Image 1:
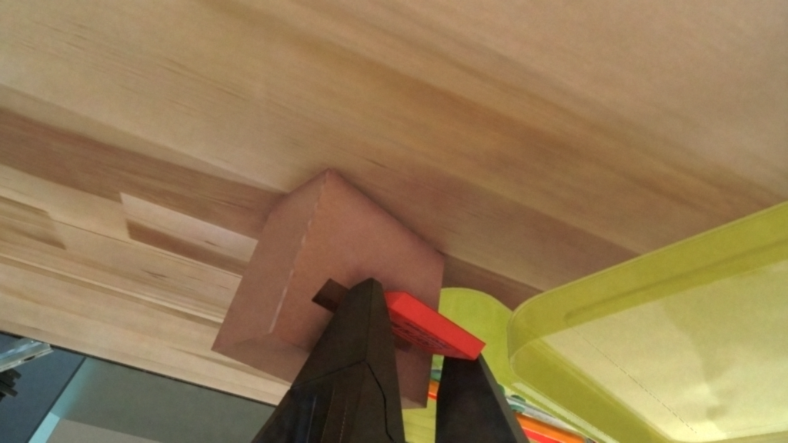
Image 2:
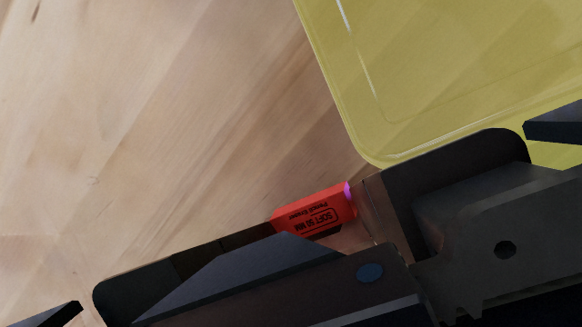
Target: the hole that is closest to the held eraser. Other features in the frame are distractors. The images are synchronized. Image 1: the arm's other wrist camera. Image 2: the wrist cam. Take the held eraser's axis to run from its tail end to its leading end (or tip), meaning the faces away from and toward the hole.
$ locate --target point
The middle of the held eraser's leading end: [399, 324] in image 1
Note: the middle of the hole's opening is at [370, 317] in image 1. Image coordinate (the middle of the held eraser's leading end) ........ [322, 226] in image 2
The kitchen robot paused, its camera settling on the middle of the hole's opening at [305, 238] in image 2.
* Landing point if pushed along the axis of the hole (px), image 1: [394, 325]
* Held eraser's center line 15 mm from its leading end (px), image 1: [430, 326]

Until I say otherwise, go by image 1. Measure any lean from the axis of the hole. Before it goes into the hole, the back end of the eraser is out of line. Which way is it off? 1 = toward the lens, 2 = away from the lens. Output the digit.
1

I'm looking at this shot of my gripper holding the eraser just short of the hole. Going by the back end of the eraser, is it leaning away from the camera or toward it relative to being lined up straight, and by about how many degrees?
Toward the camera, 8°
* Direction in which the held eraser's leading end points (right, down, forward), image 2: [0.43, 0.77, 0.47]
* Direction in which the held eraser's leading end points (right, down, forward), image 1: [-0.65, 0.13, 0.75]

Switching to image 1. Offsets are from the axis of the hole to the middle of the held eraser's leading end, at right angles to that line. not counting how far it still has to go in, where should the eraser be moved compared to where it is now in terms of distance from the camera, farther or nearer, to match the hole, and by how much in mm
nearer, 10.5 mm

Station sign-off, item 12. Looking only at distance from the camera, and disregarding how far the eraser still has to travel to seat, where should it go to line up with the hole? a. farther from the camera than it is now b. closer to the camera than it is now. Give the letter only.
b
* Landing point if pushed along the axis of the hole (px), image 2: [323, 229]

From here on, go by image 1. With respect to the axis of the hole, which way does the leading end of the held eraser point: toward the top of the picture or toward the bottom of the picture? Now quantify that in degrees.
11° up
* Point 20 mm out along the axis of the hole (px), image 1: [415, 306]
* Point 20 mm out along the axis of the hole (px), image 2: [289, 208]

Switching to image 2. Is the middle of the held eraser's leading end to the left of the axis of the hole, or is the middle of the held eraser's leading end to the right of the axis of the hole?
Right

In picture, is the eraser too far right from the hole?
Yes

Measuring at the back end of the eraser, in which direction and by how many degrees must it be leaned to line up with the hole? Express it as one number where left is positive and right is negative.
-3°

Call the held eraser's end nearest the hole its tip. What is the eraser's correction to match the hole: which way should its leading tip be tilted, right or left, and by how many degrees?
Left, 3 degrees
